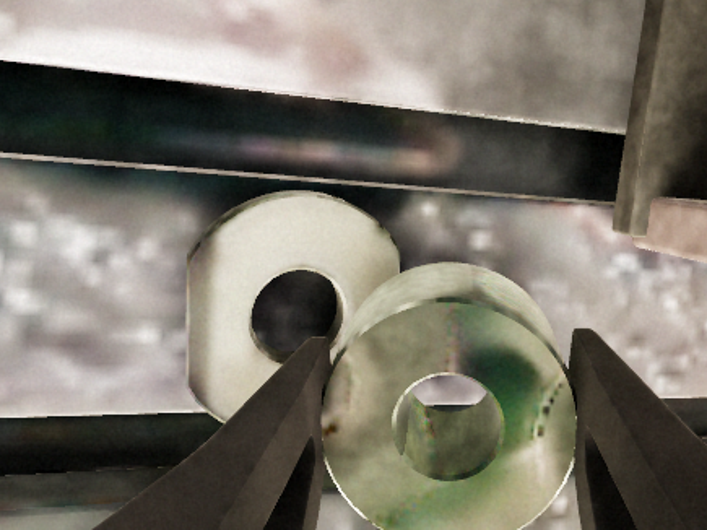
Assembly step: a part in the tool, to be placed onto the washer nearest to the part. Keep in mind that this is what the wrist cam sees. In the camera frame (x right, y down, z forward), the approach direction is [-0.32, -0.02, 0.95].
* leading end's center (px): (449, 368)
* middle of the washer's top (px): (298, 316)
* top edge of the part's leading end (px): (449, 260)
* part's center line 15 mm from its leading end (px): (448, 408)
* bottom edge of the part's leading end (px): (449, 473)
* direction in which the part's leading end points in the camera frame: [0.04, -0.09, 1.00]
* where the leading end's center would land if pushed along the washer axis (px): (428, 347)
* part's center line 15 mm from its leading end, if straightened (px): (481, 401)

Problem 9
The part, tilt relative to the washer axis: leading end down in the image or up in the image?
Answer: up

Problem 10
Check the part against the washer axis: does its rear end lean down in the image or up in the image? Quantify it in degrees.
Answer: 4° down

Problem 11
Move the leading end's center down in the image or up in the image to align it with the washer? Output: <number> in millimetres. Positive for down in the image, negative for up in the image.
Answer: -9

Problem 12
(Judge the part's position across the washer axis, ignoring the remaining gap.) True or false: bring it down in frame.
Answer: False

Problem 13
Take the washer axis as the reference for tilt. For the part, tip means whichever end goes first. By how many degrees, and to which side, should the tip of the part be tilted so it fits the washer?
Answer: 21° to the left

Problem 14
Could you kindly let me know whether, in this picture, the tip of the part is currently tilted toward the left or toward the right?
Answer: The tip is tilted toward the right.

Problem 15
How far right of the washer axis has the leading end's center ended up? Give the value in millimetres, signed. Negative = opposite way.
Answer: 26

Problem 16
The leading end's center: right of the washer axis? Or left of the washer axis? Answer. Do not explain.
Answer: right
